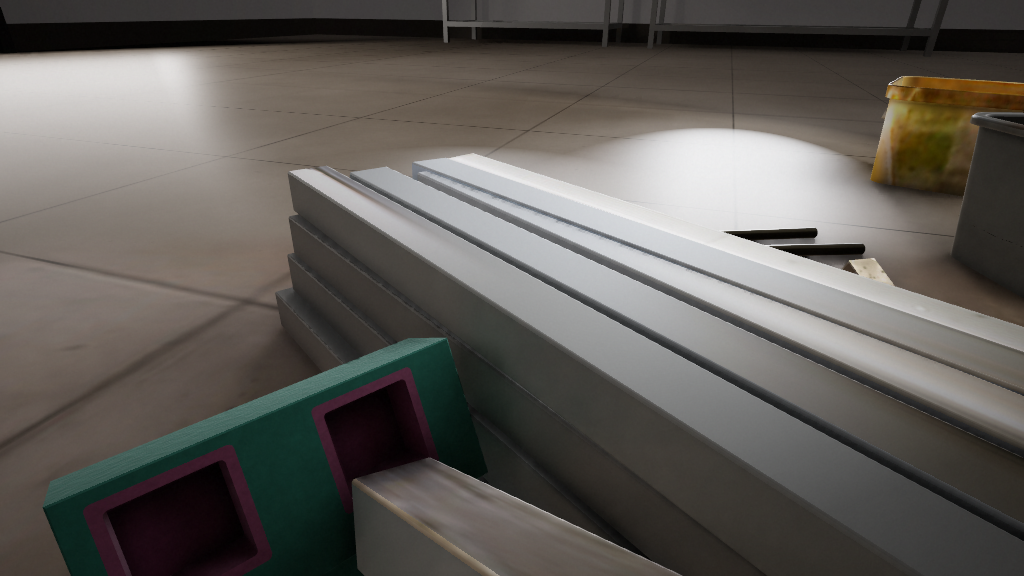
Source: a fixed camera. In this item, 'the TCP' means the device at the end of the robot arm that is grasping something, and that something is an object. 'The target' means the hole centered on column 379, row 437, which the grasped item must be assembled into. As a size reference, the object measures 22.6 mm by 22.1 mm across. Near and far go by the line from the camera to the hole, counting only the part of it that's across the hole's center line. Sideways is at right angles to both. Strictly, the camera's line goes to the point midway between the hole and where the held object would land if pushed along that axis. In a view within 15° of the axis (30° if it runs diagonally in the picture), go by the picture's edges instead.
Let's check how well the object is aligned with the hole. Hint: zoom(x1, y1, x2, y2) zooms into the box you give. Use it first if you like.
zoom(240, 226, 590, 576)
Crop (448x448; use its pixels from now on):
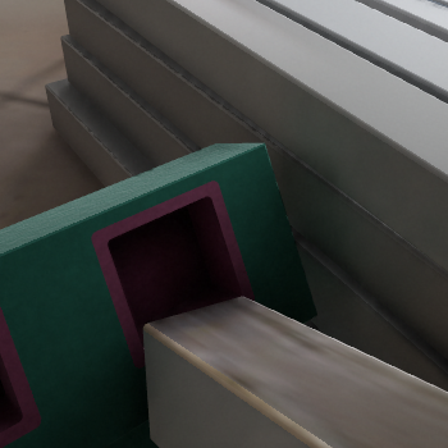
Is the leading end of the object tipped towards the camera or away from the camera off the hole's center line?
Towards
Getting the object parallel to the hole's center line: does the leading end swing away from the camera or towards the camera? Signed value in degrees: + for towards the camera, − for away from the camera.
-2
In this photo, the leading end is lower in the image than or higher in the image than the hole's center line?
Lower
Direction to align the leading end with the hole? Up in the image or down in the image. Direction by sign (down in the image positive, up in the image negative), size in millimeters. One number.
-14.6
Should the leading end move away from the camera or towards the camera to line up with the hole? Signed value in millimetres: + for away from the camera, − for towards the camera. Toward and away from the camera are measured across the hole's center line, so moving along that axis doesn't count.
-9.9
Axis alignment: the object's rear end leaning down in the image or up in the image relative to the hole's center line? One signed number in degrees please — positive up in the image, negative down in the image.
-3
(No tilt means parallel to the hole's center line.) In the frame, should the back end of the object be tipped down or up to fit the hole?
up
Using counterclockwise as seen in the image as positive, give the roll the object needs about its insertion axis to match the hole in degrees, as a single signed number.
13
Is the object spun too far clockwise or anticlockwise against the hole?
clockwise
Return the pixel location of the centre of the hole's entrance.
(178, 270)
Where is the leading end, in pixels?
(200, 365)
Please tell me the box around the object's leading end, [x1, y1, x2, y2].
[142, 295, 252, 442]
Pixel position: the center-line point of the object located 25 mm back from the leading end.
(265, 410)
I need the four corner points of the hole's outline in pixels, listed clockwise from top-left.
(106, 241), (210, 194), (243, 296), (144, 352)
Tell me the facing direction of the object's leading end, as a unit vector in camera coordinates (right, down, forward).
[-0.61, 0.01, 0.79]
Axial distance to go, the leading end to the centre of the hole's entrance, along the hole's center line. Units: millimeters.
7.7 mm
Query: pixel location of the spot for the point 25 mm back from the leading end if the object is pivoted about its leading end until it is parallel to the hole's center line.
(263, 401)
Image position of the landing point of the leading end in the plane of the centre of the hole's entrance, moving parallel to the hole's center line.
(184, 356)
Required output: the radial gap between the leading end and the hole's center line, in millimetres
17.6 mm
